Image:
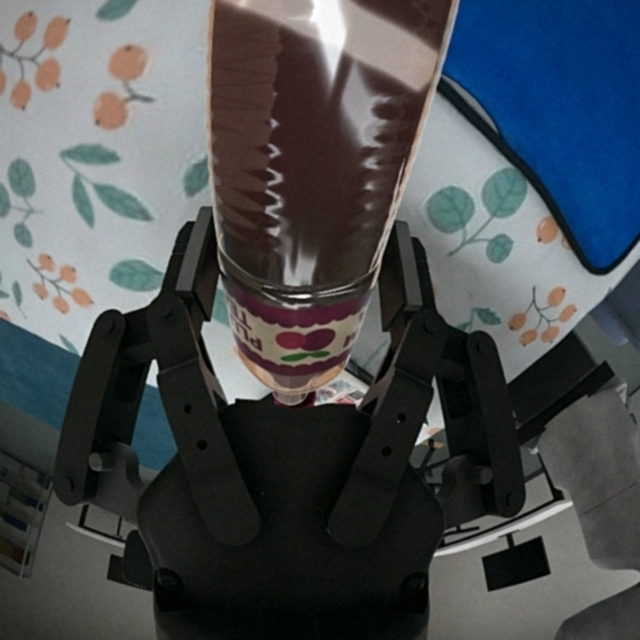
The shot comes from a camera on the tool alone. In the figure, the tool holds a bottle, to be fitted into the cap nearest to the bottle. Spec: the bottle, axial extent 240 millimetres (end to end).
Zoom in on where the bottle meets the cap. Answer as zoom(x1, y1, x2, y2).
zoom(210, 270, 380, 440)
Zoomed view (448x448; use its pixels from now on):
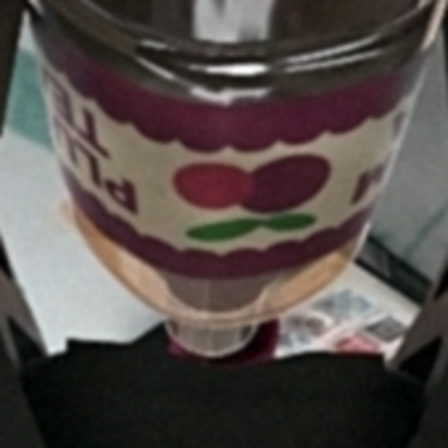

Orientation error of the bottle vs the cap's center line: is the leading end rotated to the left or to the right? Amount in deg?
0°

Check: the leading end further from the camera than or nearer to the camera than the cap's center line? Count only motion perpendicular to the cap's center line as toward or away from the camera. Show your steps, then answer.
Leading end at (211, 311), cap at (225, 325)
Gap along the axis ≈ 10.6 mm
Pushed straight in, it lands at (209, 334)
Its miss has a component of 10.2 px nearer to the camera
Scale that way ≈ 2.88 px/mm
Offset = 10.2 / 2.88 = 3.5 mm
=> nearer

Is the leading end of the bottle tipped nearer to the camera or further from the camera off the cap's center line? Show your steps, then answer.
If it were straight, the bottle would be seen about 37° from end-on
It's seen about 25° from end-on
Its back end leans 37 - 25 = 12° nearer to the camera, so its leading end points further from the camera
=> further
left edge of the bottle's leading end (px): (164, 307)
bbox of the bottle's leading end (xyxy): [164, 270, 258, 355]
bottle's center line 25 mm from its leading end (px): (214, 267)
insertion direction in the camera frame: [-0.11, 0.76, 0.64]
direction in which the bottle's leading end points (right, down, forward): [-0.11, 0.61, 0.78]
